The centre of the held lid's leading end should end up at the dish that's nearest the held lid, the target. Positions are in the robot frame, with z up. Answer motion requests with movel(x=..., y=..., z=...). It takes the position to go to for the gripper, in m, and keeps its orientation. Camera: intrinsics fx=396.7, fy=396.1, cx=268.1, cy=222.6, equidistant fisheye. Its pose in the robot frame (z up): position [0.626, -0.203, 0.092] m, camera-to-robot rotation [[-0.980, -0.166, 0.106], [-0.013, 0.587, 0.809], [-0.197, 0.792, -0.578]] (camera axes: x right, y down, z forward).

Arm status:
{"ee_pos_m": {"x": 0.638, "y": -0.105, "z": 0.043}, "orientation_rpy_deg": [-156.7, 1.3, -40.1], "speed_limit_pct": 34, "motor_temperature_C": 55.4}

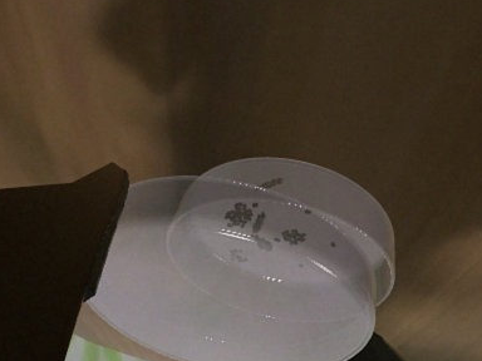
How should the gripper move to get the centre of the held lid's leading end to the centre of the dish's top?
movel(x=0.625, y=-0.082, z=0.024)
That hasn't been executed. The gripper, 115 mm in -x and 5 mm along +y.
movel(x=0.523, y=-0.100, z=0.043)
